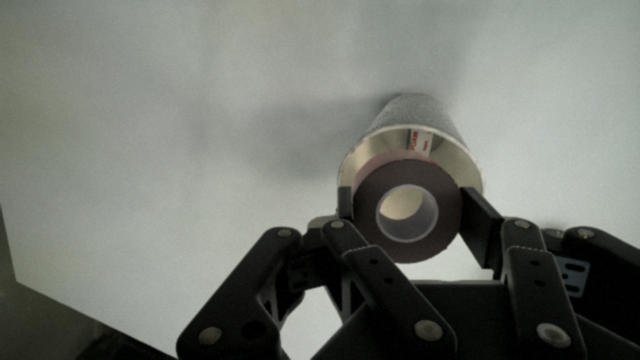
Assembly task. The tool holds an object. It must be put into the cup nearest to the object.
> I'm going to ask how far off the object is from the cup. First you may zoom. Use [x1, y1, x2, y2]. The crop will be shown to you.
[290, 0, 580, 290]
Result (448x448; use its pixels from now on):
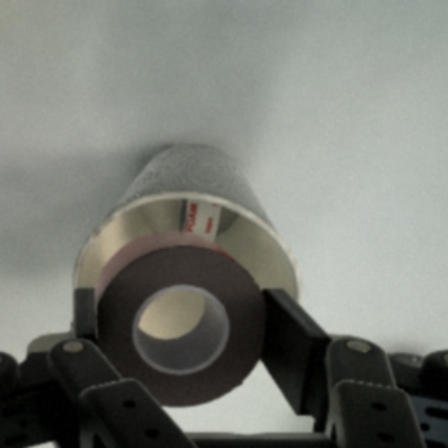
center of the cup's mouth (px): (181, 297)
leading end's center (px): (168, 305)
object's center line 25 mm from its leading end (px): (181, 330)
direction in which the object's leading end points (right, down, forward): [0.06, -0.26, 0.96]
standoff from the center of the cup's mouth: 26.0 mm
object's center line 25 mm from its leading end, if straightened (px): (163, 344)

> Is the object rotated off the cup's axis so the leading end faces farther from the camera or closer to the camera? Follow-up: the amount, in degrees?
farther, 12°

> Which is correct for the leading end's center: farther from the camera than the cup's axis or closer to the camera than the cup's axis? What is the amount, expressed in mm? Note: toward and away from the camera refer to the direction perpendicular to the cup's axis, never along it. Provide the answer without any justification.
closer, 10.2 mm

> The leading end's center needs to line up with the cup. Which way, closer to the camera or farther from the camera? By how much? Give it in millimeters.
farther, 10.2 mm

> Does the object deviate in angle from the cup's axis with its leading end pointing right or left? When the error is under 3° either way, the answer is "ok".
left
